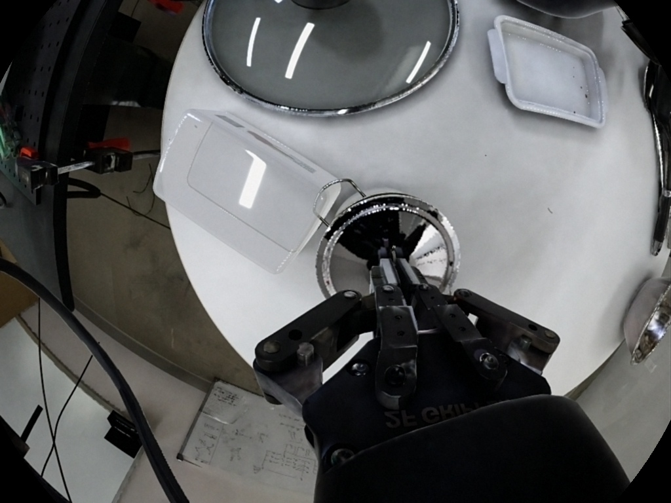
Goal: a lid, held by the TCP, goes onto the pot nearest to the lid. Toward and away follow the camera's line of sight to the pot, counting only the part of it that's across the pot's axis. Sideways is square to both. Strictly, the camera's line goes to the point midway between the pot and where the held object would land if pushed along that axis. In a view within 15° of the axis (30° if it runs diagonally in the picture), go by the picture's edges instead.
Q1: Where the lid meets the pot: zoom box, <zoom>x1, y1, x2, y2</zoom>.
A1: <zoom>260, 130, 510, 380</zoom>
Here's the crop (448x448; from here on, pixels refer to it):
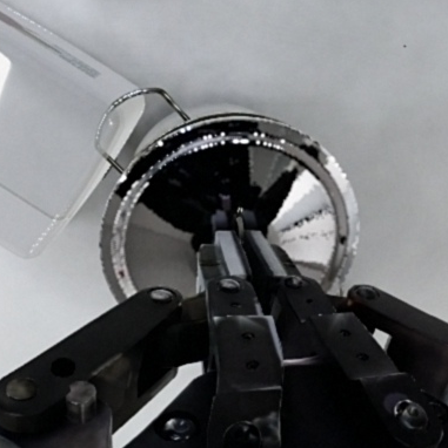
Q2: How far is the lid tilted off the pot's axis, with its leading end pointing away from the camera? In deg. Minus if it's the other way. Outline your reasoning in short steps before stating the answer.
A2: If it were straight, the lid would be seen about 26° from end-on
It's seen about 30° from end-on
Its back end leans 30 - 26 = 4° farther from the camera, so its leading end points closer to the camera
=> -4
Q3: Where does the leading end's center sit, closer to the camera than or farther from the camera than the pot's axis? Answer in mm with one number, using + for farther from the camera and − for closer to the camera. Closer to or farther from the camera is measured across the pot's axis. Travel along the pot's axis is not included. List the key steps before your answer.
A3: Leading end at (233, 247), pot at (231, 239)
Gap along the axis ≈ 5.8 mm
Pushed straight on, it lands at (231, 241)
Its miss has a component of 1.4 px farther from the camera
Scale that way ≈ 2.34 px/mm
Offset = 1.4 / 2.34 = 0.6 mm
=> 0.6
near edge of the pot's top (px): (190, 119)
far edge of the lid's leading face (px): (262, 341)
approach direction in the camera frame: [0.06, -0.36, 0.93]
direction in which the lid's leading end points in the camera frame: [0.04, -0.42, 0.91]
